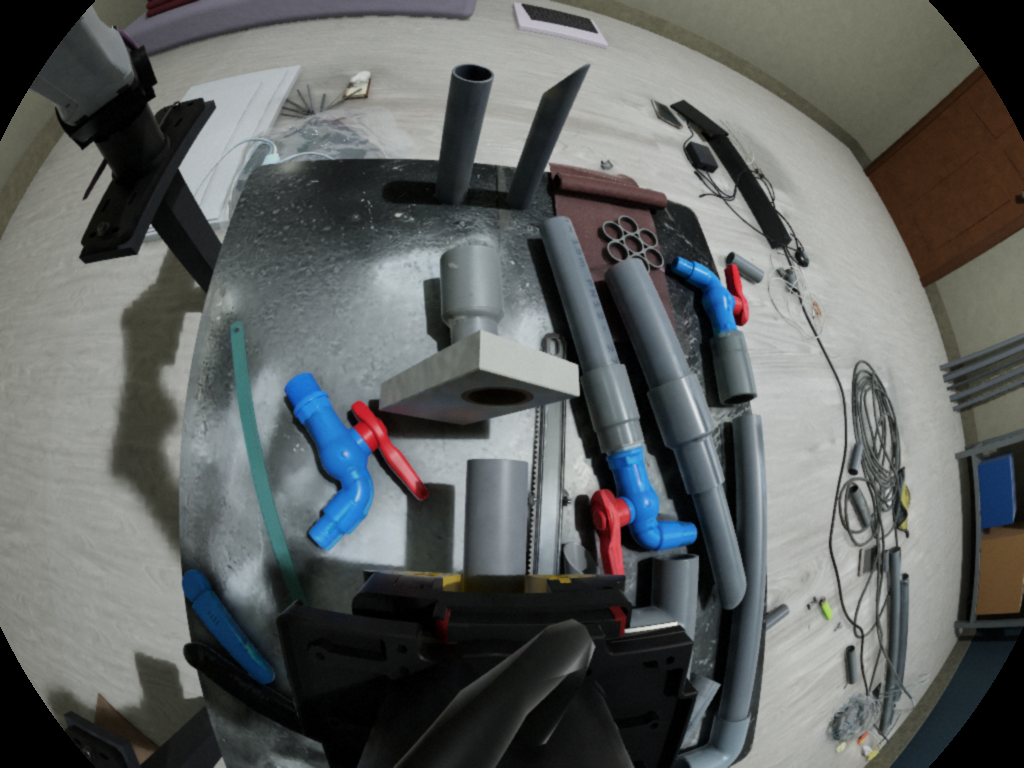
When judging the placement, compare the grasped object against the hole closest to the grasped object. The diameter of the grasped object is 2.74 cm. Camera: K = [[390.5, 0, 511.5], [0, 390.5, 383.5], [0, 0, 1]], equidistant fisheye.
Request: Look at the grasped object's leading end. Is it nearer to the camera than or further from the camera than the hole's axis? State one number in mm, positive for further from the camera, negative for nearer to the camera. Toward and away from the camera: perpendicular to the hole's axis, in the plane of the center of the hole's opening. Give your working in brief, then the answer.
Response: Leading end at (497, 461), hole at (497, 397)
Gap along the axis ≈ 30.5 mm
Pushed straight in, it lands at (498, 395)
Its miss has a component of 1.8 px nearer to the camera
Scale that way ≈ 0.56 px/mm
Offset = 1.8 / 0.56 = 3.2 mm
=> -3.2
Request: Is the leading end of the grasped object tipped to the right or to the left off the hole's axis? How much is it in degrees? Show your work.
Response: Leading end at (497, 461)
50 mm back along its center line: (494, 572)
If it were straight, that would be at (497, 572)
The difference has a component of 3.3 px to the left
At about 2.29 px/mm, that's 3.3 / 2.29 = 1.4 mm
Its back end leans asin(1.4 / 50) = 2° that way, so its leading end points to the right
=> Right, 2 degrees
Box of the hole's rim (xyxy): [467, 388, 527, 404]
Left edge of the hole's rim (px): (467, 397)
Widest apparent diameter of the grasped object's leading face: 61 px
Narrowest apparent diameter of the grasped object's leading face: 5 px
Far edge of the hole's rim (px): (497, 404)
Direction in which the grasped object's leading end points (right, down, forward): [0.03, -0.96, 0.28]
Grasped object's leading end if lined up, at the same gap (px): (496, 462)
